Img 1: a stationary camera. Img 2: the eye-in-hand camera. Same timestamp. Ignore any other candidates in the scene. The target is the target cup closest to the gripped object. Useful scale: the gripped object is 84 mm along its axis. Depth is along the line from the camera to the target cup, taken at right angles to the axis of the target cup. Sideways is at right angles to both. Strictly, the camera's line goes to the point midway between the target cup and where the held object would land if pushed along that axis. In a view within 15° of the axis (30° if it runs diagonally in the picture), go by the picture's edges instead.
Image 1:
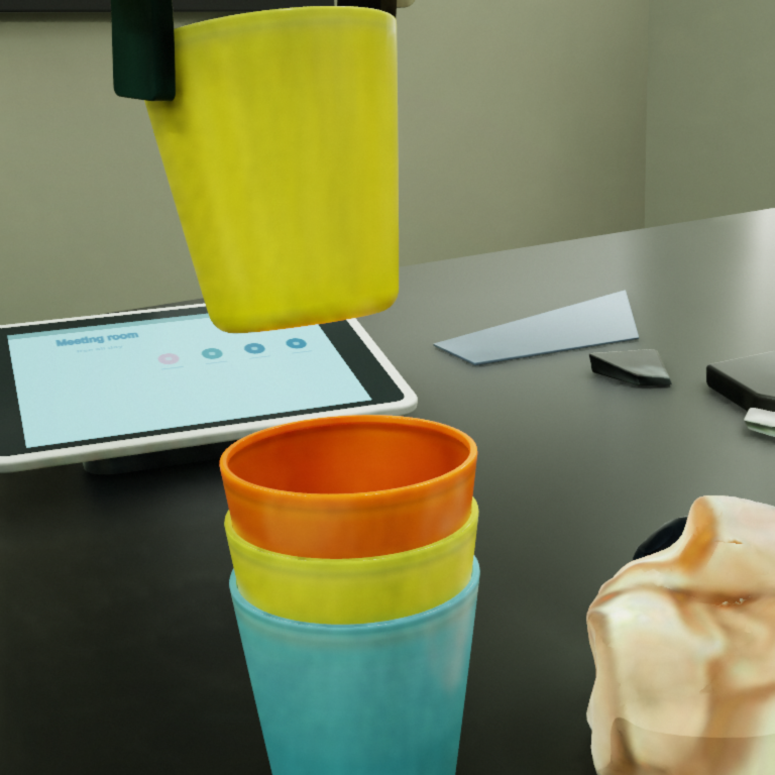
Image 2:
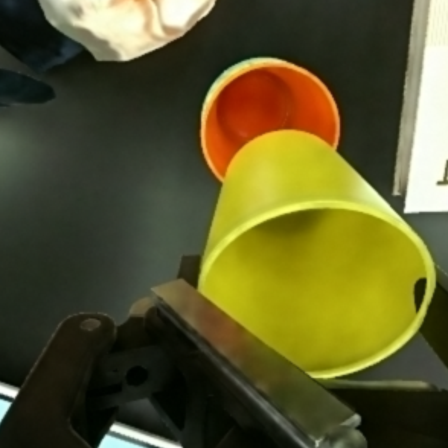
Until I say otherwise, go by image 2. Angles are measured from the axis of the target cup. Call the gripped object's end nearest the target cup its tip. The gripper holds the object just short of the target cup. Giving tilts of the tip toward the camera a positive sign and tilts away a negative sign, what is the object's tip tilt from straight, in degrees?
+7.6°

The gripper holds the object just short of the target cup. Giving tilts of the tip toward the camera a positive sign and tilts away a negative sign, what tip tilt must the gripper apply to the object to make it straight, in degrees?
-7.6°

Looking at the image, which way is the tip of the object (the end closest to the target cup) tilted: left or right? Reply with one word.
right

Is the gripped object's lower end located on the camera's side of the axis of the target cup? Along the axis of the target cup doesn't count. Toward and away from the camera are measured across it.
no

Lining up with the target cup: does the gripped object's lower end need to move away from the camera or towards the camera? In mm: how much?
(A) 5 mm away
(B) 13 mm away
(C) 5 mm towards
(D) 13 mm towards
D
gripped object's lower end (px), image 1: (307, 322)
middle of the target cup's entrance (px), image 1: (348, 450)
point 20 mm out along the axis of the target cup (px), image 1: (345, 387)
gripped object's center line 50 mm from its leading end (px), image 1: (282, 155)
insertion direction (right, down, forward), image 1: [0.04, 0.96, 0.26]
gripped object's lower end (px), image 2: (282, 180)
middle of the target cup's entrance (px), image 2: (270, 134)
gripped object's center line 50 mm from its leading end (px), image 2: (297, 241)
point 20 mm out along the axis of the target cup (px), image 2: (275, 143)
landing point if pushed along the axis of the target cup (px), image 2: (271, 159)
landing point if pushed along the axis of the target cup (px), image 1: (314, 443)

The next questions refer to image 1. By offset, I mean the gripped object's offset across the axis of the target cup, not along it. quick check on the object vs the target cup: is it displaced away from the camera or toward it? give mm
away from the camera, 10 mm

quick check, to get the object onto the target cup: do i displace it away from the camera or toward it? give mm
toward the camera, 10 mm

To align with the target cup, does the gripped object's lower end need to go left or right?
right

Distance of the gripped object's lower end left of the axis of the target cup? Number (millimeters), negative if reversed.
+10
